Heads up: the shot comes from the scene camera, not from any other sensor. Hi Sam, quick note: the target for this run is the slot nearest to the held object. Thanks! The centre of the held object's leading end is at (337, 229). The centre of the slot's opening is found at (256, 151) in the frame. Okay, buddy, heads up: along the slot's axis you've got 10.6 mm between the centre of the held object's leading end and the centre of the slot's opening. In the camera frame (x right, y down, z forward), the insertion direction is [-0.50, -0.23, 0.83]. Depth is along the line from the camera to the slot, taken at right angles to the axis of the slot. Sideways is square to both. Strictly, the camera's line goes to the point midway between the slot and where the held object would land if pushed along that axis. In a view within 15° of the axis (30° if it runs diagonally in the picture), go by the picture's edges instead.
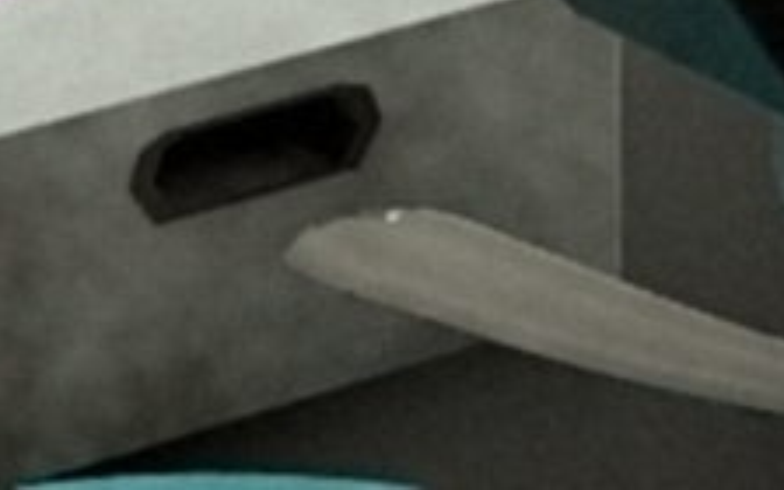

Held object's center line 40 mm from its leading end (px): (656, 354)
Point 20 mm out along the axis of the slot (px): (408, 227)
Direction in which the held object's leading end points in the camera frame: [-0.47, -0.15, 0.87]
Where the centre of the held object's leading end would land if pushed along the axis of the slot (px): (258, 189)

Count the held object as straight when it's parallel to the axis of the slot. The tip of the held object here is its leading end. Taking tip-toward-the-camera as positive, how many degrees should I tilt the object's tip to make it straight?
4 degrees

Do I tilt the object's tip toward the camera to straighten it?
Yes.

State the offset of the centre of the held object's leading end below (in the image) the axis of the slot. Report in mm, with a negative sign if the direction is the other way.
+2.6

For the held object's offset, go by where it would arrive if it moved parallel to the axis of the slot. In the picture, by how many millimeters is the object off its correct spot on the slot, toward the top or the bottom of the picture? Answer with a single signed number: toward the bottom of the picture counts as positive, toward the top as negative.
+2.6 mm

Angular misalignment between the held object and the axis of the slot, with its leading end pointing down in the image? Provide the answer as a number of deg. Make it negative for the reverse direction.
+4

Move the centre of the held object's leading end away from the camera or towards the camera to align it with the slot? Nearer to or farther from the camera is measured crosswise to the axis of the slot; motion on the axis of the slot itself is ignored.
Towards

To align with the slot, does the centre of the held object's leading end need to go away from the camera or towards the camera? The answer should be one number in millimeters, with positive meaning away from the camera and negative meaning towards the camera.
-1.9
